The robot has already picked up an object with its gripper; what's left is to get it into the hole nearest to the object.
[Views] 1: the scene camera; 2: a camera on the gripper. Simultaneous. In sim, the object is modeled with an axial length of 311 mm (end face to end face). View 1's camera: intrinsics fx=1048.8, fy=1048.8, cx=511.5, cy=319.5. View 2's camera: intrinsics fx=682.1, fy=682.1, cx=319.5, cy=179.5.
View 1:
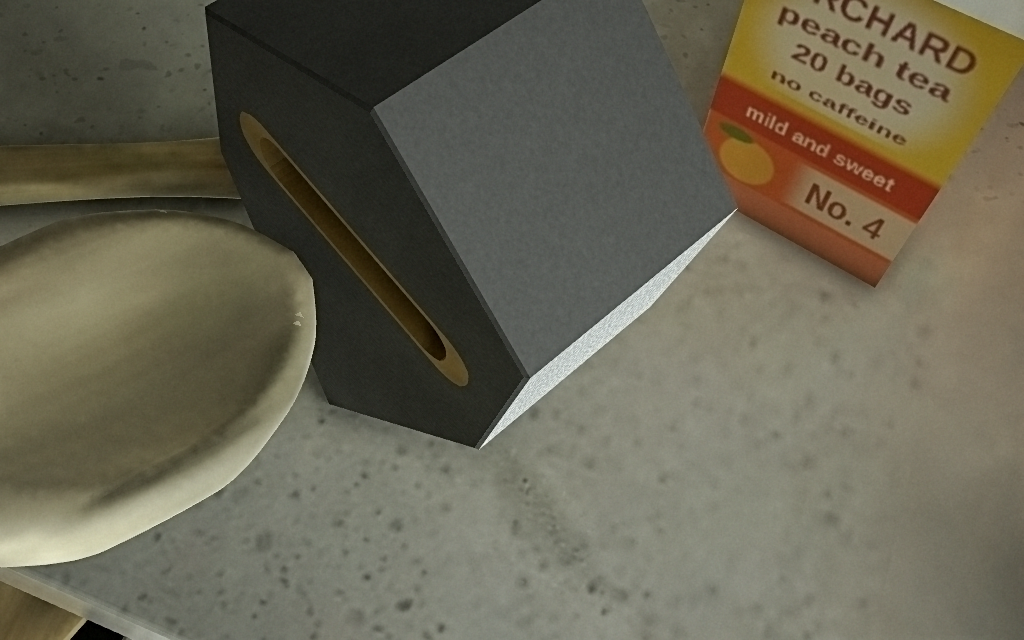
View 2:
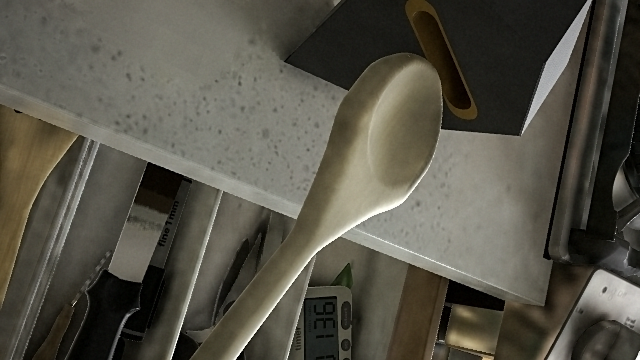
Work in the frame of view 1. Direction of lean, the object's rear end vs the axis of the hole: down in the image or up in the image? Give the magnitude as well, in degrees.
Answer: 7 deg up
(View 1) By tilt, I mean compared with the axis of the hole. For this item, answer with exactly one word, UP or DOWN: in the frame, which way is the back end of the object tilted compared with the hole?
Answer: UP
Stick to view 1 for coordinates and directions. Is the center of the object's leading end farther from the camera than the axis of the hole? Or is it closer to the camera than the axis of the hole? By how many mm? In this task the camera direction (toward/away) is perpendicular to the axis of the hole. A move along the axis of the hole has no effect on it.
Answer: 1.2 mm closer
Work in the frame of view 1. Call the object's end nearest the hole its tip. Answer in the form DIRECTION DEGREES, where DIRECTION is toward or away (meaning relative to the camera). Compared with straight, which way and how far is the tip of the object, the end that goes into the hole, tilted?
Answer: away 5
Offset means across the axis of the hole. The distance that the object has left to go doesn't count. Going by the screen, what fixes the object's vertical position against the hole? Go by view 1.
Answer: Bring it lower
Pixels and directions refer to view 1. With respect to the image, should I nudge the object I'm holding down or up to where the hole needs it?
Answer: down
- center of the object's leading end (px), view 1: (303, 269)
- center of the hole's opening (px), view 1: (350, 248)
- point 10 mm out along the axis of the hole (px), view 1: (308, 278)
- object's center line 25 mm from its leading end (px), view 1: (179, 331)
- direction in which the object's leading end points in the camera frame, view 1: [0.76, -0.45, 0.47]
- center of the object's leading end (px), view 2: (433, 74)
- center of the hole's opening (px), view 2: (442, 62)
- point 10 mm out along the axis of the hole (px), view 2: (431, 77)
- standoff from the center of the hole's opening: 10.1 mm
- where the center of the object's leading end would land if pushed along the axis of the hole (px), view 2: (444, 60)
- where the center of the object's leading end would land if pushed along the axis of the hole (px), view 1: (346, 239)
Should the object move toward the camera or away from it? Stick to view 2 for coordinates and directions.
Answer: away
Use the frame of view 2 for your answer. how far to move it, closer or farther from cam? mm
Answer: farther, 2.2 mm
